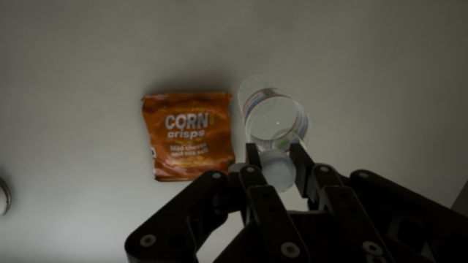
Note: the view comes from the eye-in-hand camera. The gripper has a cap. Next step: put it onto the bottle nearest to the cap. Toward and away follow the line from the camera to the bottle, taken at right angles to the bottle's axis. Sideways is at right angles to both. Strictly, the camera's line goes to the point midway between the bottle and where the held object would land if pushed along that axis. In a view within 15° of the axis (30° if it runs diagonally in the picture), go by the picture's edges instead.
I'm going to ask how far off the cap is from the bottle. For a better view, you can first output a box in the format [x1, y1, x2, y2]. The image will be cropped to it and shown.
[200, 90, 330, 220]
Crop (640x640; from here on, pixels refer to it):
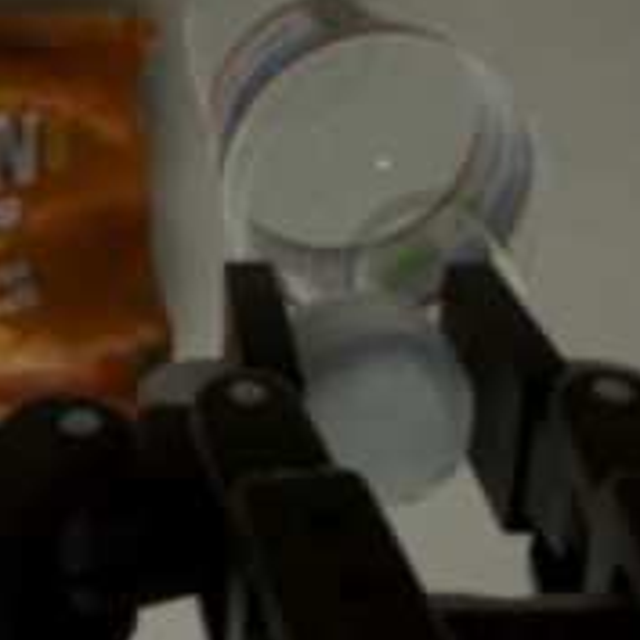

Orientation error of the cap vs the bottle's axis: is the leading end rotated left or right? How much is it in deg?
Left, 2 degrees

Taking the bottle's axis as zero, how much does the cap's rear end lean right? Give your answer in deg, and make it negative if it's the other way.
2

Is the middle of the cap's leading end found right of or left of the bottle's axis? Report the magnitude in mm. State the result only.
Left, 17.8 mm

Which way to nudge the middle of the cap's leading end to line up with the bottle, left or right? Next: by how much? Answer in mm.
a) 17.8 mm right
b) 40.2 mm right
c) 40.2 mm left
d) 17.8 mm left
a

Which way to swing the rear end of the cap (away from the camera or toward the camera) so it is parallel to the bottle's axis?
Away

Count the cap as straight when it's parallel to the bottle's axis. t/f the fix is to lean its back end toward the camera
false

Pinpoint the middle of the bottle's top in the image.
(428, 271)

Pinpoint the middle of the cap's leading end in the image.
(354, 379)

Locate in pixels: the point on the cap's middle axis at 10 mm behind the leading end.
(369, 411)

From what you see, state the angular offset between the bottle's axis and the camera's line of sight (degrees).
30 degrees

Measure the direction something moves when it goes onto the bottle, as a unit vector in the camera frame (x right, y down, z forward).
[-0.05, -0.38, 0.92]

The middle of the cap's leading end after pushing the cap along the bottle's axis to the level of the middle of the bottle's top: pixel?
(314, 275)
